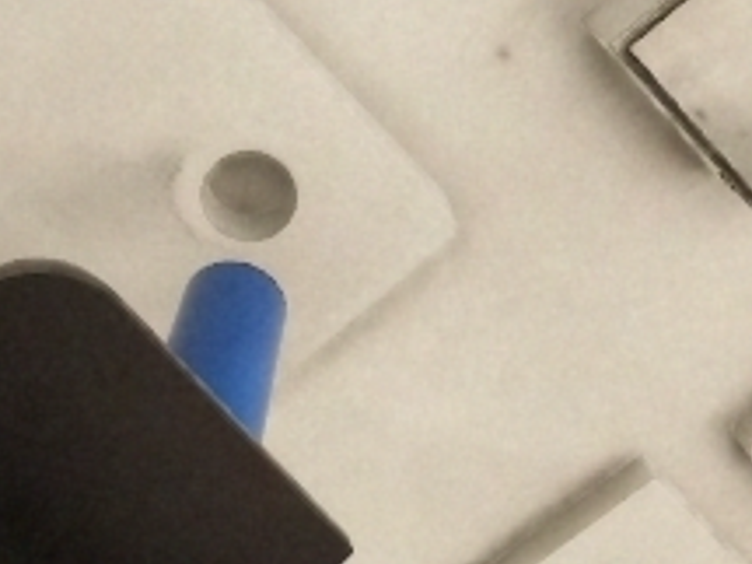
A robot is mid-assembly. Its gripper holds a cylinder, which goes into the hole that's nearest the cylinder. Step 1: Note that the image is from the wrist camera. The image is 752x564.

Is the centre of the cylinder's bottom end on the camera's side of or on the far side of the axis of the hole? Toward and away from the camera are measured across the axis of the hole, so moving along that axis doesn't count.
far side
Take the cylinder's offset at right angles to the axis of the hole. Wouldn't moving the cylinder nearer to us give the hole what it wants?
Yes
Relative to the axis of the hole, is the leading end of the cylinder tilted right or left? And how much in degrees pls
5° right
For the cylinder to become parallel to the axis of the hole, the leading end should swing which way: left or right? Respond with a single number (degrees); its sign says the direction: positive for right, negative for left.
-5
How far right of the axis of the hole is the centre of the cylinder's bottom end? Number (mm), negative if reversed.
-0.3
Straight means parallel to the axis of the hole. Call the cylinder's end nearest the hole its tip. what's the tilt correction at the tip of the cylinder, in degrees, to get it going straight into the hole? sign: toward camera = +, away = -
-7°
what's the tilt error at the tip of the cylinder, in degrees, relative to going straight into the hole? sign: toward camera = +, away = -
+7°
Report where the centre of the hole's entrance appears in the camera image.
(248, 197)
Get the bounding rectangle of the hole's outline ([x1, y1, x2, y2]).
[200, 151, 296, 241]
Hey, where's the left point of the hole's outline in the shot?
(200, 191)
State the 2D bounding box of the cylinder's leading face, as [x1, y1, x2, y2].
[182, 259, 287, 350]
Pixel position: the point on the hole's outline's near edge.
(253, 151)
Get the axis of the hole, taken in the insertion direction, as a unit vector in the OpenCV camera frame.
[0.03, -0.30, 0.95]
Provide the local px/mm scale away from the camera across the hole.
5.4
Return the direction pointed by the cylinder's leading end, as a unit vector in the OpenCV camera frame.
[0.12, -0.40, 0.91]
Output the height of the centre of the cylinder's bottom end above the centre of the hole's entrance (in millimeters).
30.7
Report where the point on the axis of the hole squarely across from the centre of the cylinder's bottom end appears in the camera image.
(240, 267)
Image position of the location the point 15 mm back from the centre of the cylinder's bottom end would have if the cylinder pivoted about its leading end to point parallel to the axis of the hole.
(229, 352)
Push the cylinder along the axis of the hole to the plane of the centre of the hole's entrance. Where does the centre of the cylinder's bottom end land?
(243, 230)
